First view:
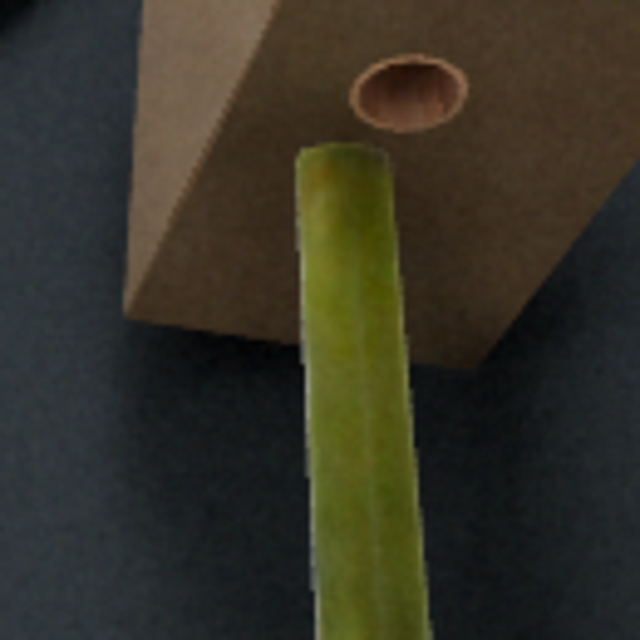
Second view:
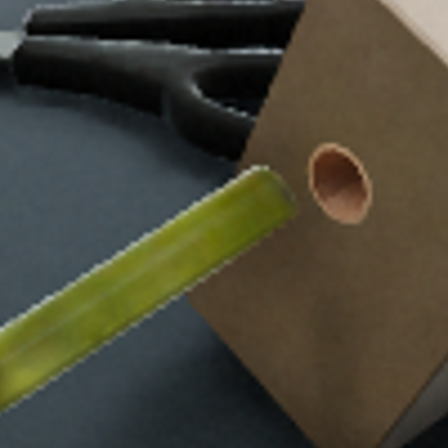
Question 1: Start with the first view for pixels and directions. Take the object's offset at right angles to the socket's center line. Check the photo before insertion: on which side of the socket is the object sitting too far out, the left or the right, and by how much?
The left, 5.8 mm

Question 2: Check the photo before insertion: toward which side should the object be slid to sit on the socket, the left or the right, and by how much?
The right, 5.8 mm

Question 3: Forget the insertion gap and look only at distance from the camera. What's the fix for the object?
Move it toward the camera.

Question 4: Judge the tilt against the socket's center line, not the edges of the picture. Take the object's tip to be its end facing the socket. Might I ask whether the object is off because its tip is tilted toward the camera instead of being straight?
Yes

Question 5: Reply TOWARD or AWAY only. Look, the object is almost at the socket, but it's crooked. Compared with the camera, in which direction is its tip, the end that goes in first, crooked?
TOWARD

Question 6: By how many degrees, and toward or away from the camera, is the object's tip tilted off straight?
7 degrees, toward the camera.
